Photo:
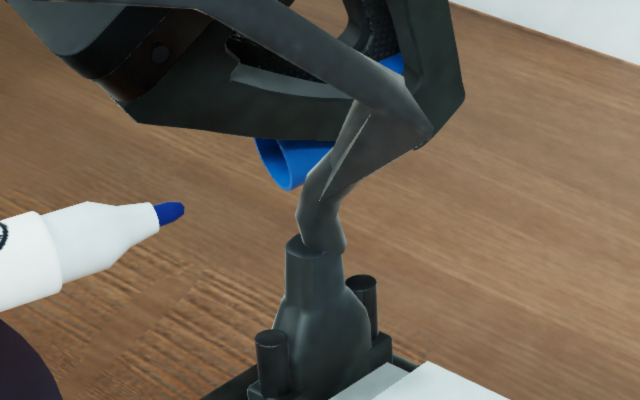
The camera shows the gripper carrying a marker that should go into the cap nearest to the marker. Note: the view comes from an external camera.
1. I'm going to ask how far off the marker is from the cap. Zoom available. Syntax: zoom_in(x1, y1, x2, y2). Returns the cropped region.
zoom_in(0, 0, 370, 370)
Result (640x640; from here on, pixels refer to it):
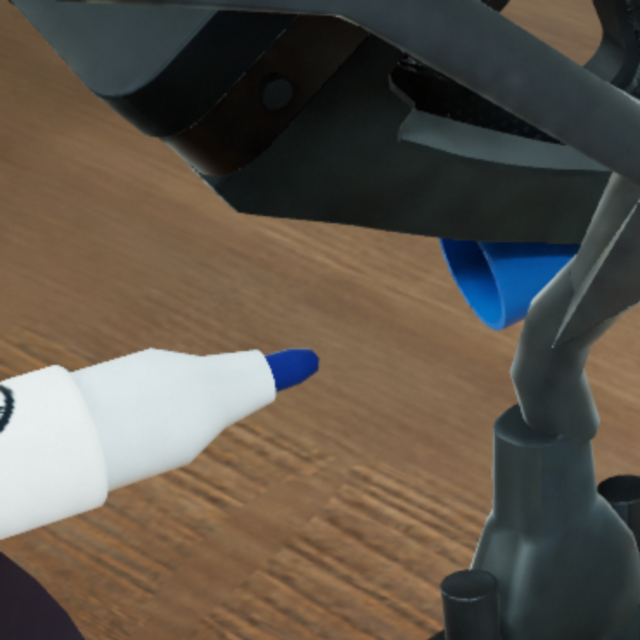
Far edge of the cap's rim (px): [454, 275]
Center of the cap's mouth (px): [470, 268]
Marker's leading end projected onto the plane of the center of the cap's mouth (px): [485, 279]
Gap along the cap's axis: 21 mm
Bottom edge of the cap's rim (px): [496, 323]
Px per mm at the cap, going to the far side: 2.6
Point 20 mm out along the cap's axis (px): [310, 344]
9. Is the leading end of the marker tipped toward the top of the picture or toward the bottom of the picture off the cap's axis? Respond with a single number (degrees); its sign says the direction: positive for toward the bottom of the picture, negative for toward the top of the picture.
7
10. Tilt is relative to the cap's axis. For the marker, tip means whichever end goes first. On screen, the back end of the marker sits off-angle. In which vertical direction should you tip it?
Down
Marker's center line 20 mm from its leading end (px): [146, 413]
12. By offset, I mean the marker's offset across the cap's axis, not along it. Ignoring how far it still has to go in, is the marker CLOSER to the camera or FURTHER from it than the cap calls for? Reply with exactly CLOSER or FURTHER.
CLOSER
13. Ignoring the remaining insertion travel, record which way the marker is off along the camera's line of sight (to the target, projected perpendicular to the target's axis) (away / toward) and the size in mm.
Toward, 3 mm
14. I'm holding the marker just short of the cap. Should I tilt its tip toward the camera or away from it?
Toward the camera.
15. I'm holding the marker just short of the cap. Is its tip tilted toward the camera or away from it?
Away from the camera.
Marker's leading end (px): [319, 358]
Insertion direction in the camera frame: [0.86, -0.42, 0.30]
